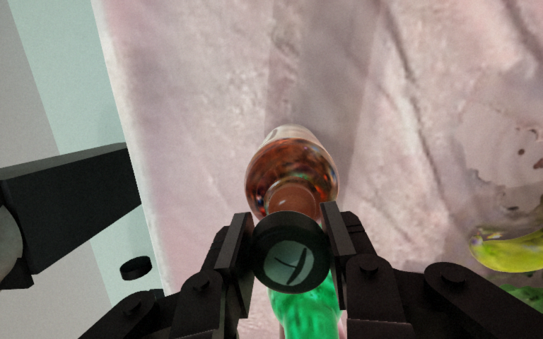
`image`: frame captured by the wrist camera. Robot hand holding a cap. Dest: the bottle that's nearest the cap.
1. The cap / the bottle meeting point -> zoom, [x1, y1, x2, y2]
[210, 160, 330, 280]
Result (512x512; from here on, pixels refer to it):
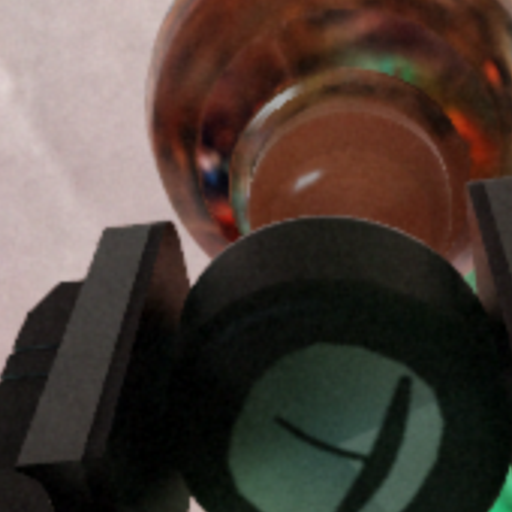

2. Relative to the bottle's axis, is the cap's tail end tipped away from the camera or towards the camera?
Away

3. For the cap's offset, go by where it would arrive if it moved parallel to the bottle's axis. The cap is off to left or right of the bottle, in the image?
Left

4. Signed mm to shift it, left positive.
-2 mm

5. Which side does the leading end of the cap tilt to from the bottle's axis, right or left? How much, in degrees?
1° right

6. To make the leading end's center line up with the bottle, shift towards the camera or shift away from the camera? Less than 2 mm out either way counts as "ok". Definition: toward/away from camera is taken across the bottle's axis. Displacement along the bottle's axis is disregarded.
ok

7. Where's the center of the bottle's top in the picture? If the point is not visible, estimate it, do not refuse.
[350, 230]

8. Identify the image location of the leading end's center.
[334, 344]

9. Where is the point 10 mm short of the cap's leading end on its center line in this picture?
[333, 404]

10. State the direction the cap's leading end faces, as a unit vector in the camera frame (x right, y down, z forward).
[0.07, -0.29, 0.95]

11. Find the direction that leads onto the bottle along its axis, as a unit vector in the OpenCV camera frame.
[0.05, -0.23, 0.97]

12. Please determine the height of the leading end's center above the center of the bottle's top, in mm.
27

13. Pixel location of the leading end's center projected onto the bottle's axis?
[356, 339]

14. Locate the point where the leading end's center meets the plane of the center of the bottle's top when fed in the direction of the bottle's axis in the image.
[332, 234]

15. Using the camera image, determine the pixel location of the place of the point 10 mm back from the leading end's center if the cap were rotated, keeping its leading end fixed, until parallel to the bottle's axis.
[334, 398]
